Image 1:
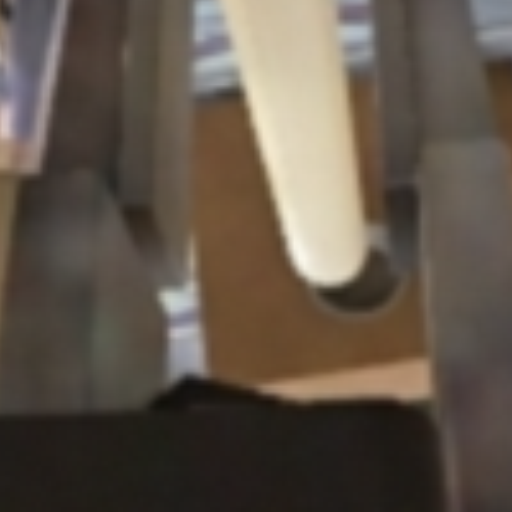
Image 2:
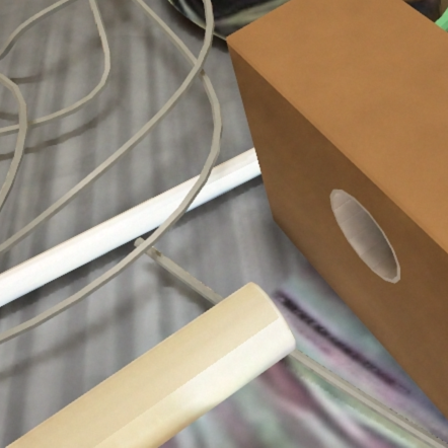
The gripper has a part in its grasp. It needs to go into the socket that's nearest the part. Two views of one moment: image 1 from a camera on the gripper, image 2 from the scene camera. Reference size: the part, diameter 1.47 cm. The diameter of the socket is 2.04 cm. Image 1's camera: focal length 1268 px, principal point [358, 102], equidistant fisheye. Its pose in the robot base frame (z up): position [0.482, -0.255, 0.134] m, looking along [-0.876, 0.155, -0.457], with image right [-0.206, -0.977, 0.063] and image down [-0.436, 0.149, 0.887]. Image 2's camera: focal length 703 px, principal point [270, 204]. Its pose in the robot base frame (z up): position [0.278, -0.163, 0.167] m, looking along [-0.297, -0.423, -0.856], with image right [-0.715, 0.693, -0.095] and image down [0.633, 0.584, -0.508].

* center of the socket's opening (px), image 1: [356, 268]
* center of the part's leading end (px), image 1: [329, 250]
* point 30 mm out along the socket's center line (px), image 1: [349, 217]
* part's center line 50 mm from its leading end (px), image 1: [307, 144]
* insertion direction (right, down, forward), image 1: [0.05, 0.45, 0.89]
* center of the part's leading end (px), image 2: [274, 313]
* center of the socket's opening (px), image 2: [364, 236]
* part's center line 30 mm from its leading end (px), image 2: [135, 410]
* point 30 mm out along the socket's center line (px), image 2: [241, 320]
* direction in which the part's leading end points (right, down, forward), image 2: [0.82, -0.53, 0.23]
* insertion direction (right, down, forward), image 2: [0.82, -0.53, 0.23]
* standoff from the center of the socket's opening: 24.8 mm
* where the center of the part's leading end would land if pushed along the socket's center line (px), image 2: [379, 241]
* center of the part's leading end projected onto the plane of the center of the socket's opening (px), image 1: [337, 290]
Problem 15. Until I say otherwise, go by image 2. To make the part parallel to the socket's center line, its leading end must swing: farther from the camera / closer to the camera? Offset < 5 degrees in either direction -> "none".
none
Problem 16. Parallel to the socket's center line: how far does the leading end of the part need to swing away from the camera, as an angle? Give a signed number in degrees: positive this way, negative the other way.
0
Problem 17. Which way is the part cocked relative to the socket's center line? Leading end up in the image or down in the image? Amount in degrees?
0 degrees
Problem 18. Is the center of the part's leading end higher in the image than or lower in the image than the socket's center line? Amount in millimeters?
lower, 2.5 mm
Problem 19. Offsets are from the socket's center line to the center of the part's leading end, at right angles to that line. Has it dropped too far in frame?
Yes
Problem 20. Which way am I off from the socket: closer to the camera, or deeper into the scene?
Closer to the camera.
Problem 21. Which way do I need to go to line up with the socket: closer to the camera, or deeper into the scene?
Deeper into the scene.
